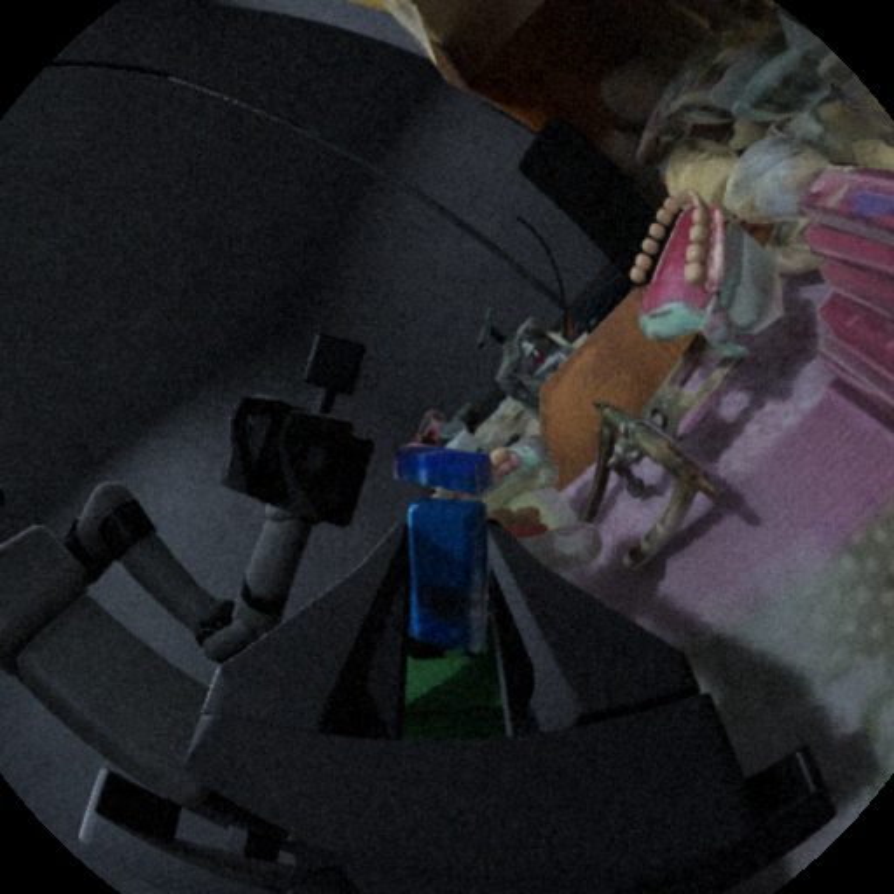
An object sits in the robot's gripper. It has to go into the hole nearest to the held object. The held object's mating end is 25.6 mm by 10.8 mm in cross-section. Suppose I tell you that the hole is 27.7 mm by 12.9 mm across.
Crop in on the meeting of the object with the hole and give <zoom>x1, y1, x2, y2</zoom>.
<zoom>240, 360, 590, 710</zoom>
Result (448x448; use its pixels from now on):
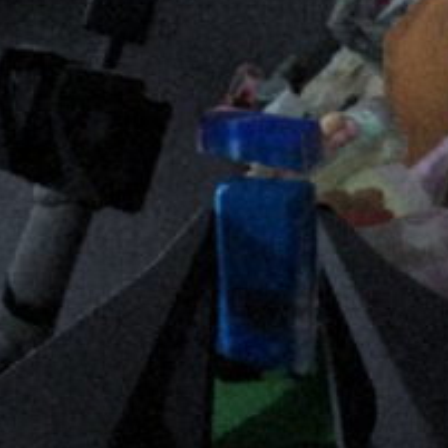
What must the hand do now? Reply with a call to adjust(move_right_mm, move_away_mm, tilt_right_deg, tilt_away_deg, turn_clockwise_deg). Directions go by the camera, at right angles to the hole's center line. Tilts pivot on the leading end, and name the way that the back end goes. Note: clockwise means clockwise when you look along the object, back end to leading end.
adjust(-0.2, 0.0, 1, -2, -27)
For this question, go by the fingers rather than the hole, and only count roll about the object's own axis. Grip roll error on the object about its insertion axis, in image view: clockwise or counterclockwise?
clockwise
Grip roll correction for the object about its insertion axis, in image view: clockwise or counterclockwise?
counterclockwise
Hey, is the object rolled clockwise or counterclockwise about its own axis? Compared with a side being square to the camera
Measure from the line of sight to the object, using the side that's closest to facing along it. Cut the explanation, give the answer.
clockwise
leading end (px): [266, 358]
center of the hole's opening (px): [265, 363]
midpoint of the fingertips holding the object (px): [266, 225]
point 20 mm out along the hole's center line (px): [268, 309]
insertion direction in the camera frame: [-0.04, 0.96, 0.27]
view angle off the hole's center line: 44°
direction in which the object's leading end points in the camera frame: [-0.03, 0.97, 0.25]
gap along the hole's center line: 2.2 mm
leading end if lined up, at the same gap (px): [265, 358]
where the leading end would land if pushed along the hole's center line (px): [266, 364]
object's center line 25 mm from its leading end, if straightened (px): [270, 286]
